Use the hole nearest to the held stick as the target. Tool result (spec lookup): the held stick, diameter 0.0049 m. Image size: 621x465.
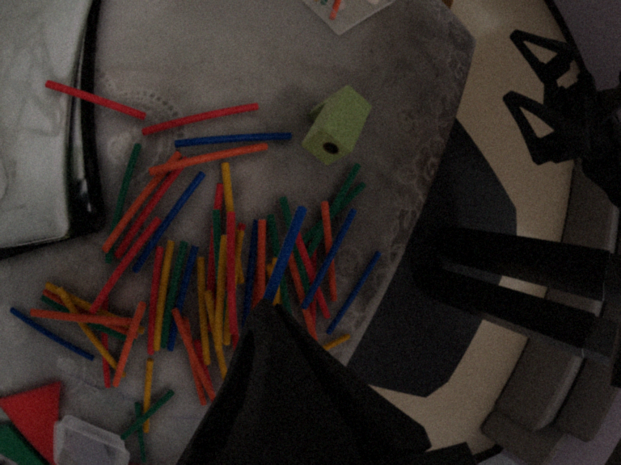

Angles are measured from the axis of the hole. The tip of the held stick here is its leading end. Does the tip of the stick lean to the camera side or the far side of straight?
It leans to the camera side, by 2.2°.
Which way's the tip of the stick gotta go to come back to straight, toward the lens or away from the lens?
Away
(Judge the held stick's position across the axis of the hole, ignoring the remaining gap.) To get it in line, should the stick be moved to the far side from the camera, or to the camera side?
To the camera side, 9.5 mm.
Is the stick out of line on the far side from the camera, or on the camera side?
On the far side from the camera, 9.5 mm.
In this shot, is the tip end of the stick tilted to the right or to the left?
It's tilted to the left.
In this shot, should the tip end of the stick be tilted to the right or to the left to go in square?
It should be tilted to the right.
